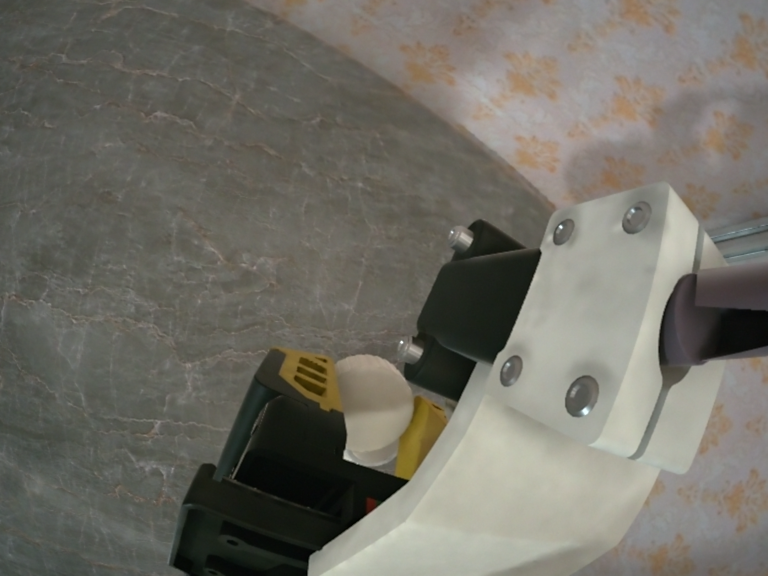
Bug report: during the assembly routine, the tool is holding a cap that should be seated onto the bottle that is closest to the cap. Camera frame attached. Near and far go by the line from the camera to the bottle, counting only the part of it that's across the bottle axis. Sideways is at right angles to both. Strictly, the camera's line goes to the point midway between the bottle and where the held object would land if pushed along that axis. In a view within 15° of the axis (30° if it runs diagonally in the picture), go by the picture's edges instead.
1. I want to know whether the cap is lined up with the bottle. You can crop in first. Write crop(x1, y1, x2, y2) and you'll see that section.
crop(220, 240, 500, 520)
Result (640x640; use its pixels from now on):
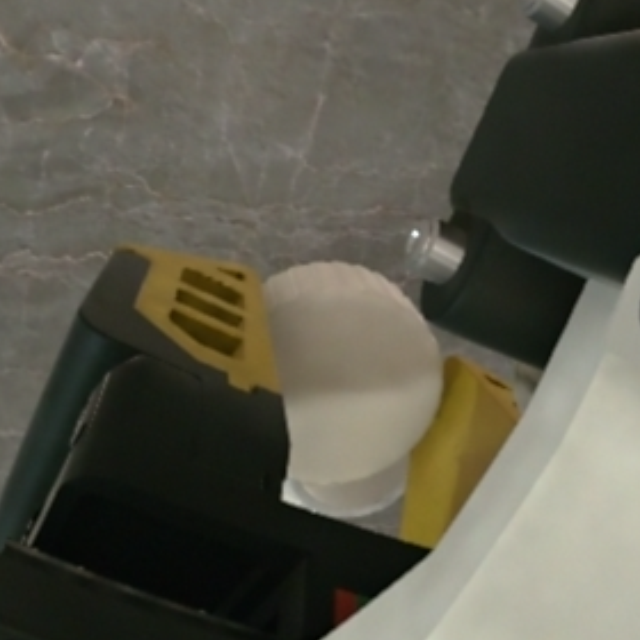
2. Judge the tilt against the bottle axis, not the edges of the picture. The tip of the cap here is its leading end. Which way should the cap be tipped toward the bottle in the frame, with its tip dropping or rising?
dropping
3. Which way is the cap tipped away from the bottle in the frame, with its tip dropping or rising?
rising
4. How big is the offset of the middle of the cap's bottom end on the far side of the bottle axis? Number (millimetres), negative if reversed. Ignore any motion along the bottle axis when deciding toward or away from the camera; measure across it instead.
-19.6
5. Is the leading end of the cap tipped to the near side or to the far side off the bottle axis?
Far side
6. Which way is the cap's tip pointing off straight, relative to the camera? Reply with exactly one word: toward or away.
away
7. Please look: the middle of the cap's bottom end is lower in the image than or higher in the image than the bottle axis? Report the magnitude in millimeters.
Higher, 12.9 mm
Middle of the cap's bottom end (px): (324, 360)
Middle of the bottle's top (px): (358, 442)
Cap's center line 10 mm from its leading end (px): (332, 381)
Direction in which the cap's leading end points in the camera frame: [-0.21, -0.12, 0.97]
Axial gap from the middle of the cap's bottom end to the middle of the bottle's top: 8.6 mm
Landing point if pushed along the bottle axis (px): (308, 354)
